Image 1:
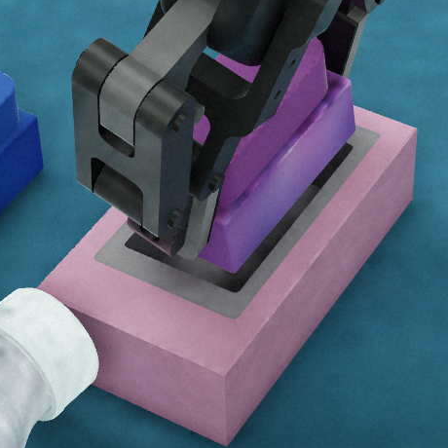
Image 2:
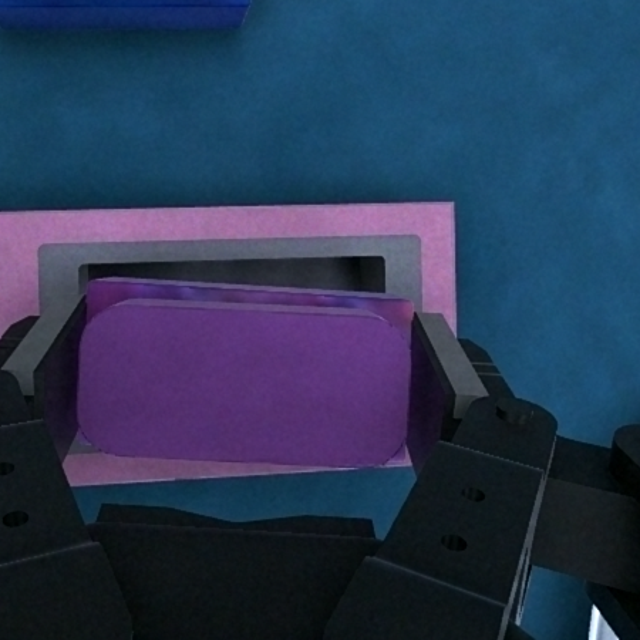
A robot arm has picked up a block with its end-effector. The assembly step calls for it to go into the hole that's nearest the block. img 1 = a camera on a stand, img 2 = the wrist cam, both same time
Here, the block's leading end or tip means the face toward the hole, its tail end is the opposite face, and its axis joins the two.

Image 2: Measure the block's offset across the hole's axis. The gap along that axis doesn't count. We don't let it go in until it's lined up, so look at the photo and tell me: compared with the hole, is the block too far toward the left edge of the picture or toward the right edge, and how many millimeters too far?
Toward the right edge, 2.0 mm

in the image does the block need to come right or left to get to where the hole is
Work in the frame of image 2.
left

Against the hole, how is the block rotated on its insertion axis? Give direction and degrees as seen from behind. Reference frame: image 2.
Clockwise 5°

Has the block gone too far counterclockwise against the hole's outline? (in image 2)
No

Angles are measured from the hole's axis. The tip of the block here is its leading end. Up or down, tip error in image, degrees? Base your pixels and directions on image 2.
Down 2°

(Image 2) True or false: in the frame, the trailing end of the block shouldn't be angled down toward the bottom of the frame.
False

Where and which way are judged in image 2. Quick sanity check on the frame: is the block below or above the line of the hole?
Below

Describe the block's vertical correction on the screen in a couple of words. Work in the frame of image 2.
Move it up

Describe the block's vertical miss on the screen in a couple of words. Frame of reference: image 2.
Too far down

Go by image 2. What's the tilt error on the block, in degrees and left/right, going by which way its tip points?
7° right

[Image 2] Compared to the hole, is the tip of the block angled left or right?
Right.
